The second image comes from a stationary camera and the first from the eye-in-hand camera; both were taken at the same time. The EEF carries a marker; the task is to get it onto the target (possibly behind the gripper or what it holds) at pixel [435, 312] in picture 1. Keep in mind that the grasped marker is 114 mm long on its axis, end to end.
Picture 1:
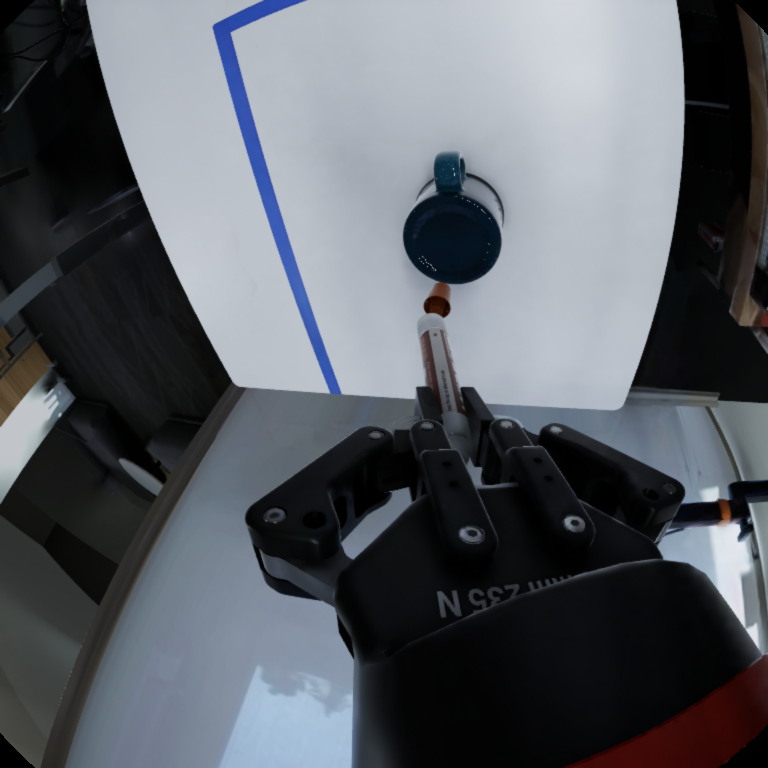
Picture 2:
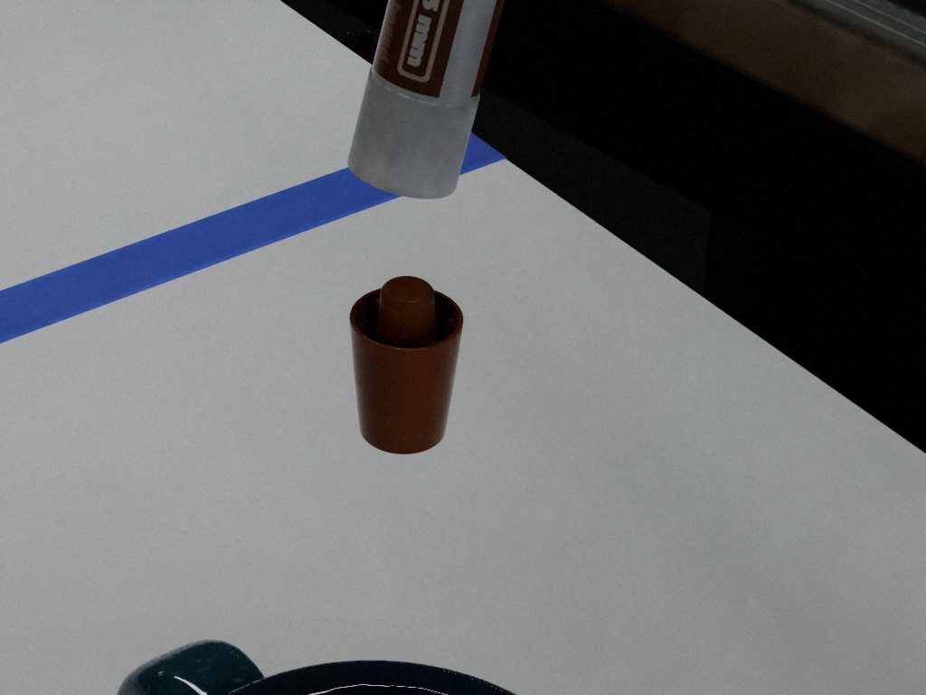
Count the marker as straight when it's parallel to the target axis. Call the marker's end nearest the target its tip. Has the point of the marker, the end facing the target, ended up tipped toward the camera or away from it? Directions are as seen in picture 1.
Away from it

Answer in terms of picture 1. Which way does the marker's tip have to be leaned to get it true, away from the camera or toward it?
Toward

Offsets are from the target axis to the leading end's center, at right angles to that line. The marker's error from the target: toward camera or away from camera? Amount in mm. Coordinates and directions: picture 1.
Toward camera, 3 mm.

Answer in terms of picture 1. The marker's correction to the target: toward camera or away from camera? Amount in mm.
Away from camera, 3 mm.

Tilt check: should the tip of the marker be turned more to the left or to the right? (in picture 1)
right

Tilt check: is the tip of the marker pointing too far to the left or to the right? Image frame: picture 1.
left
